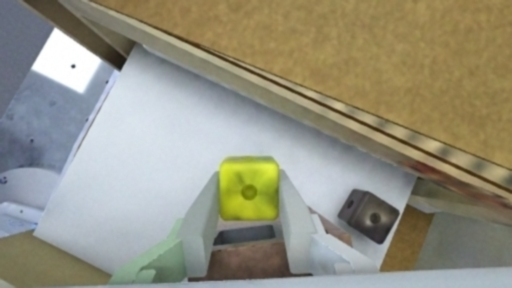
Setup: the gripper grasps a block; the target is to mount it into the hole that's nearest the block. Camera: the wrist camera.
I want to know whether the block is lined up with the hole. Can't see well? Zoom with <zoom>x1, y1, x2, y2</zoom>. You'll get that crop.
<zoom>160, 128, 320, 288</zoom>
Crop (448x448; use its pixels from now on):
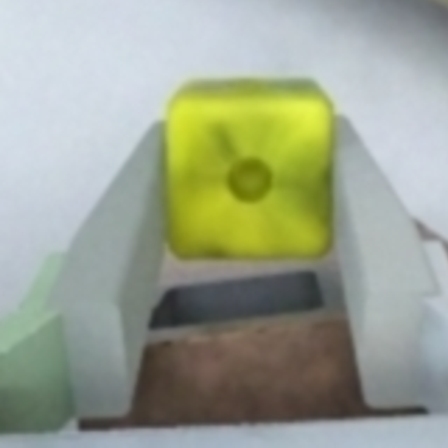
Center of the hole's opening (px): (237, 297)
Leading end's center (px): (249, 235)
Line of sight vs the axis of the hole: 77 deg
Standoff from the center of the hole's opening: 13 mm
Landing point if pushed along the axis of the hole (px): (256, 290)
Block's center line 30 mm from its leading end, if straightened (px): (234, 105)

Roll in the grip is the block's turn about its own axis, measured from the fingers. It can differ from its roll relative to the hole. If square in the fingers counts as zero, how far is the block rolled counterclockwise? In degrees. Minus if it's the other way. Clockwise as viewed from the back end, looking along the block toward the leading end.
2

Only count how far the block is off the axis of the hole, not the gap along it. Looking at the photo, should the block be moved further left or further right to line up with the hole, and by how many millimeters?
Further left, 4 mm

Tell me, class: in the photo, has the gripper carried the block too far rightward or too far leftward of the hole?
It has carried it too far rightward.

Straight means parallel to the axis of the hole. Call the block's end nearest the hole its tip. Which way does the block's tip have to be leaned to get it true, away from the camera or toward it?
Toward

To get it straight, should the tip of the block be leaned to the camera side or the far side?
Lean it 11° to the camera side.

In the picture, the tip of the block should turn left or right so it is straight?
right

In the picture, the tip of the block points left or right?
left

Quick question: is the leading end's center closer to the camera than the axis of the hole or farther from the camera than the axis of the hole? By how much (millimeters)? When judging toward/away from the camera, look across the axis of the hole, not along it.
Can't tell exactly from this view: probably between 6 mm closer and 6 mm farther. I'd look again from closer, or from another side.
